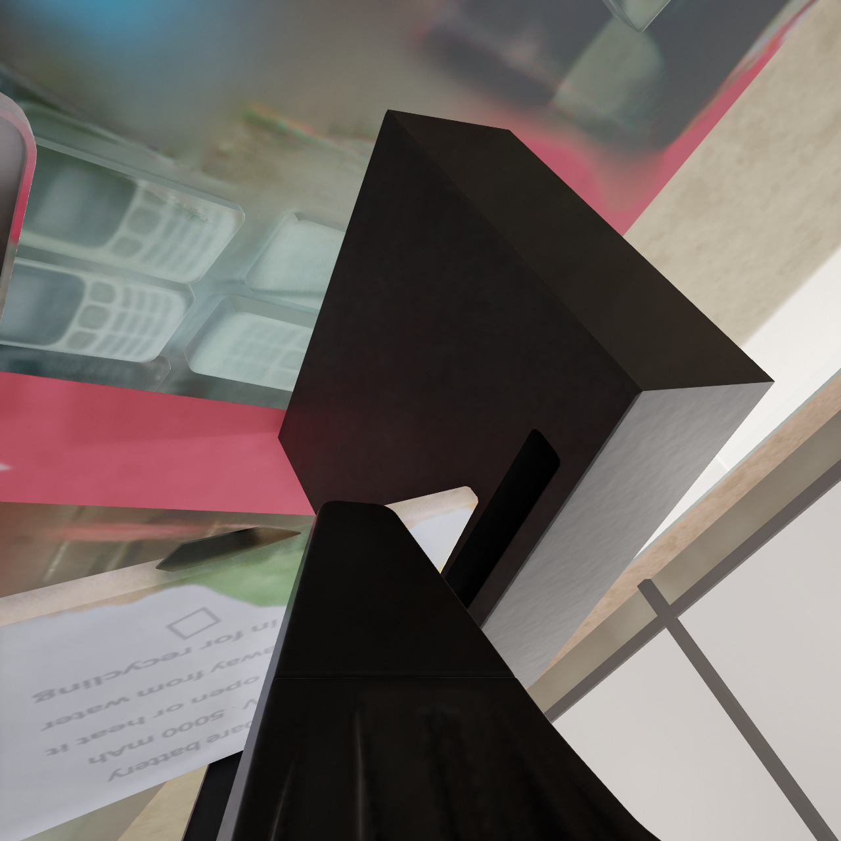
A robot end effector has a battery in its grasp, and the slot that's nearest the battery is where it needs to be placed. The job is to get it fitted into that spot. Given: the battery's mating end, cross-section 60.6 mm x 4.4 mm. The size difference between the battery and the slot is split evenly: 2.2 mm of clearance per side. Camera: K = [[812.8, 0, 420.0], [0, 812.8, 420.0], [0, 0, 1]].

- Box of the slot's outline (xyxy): [409, 424, 562, 671]
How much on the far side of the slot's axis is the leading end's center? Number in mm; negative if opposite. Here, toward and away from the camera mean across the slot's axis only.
2.3
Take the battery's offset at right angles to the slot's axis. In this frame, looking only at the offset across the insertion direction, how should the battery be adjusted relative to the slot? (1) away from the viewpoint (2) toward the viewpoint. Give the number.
2
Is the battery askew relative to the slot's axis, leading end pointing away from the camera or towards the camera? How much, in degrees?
Away, 2°
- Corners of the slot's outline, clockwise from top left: [535, 424], [562, 461], [427, 671], [409, 636]
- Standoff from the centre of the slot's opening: 13.4 mm
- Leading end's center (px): [417, 602]
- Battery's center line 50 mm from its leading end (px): [150, 690]
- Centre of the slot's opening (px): [475, 561]
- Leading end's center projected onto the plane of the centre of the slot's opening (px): [474, 589]
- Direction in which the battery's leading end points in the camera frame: [0.79, -0.13, 0.59]
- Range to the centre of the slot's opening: 16.0 cm
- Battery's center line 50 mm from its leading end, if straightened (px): [143, 666]
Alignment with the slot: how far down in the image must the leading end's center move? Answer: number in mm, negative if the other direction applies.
-5.2
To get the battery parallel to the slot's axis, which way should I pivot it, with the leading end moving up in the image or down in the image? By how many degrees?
Down, 4°
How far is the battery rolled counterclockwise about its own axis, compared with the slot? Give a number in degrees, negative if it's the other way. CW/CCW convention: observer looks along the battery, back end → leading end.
1
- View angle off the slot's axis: 54°
